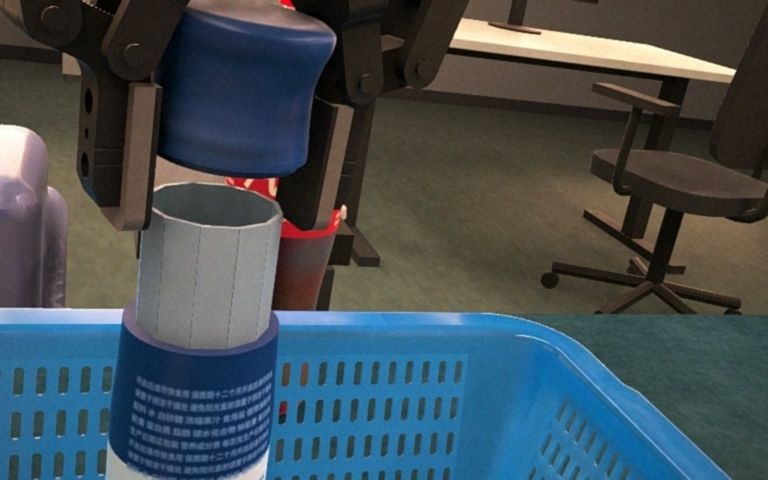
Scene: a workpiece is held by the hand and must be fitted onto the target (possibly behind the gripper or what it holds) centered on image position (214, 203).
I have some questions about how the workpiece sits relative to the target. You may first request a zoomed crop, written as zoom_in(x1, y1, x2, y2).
zoom_in(0, 0, 350, 350)
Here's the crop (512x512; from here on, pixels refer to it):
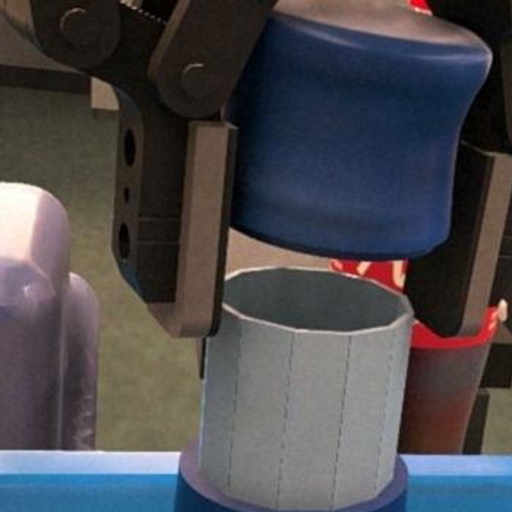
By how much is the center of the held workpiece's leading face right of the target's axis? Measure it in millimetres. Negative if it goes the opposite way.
1.0
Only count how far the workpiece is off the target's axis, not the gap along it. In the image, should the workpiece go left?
Yes
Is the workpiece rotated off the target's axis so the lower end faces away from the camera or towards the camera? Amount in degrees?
2° away
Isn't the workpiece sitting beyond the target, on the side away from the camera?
No
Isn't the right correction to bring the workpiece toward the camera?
No
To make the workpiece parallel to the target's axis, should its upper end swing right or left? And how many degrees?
3° left
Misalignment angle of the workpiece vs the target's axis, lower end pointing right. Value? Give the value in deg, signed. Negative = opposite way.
-3
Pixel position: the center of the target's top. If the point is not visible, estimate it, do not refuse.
(313,297)
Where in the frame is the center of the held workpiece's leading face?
(326,221)
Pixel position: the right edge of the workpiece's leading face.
(435,239)
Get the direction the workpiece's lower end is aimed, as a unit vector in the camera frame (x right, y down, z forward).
[-0.22, 0.91, 0.36]
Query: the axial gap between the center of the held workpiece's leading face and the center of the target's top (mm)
16.0
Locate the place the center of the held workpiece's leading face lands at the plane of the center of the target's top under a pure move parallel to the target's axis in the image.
(318,302)
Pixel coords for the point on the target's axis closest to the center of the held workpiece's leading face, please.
(321,217)
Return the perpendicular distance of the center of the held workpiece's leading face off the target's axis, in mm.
2.7
